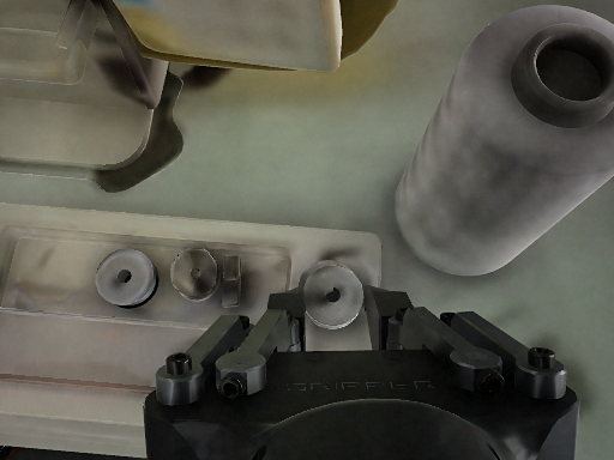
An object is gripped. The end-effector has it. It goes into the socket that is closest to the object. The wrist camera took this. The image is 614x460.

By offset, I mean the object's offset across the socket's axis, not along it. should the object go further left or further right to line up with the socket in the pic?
further left
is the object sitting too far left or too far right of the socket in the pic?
too far right
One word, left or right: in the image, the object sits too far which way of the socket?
right
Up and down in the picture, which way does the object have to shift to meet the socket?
Up
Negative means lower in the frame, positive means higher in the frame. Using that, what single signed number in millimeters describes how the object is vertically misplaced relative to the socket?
-4.5 mm
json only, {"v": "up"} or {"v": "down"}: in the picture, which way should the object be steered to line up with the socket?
{"v": "up"}
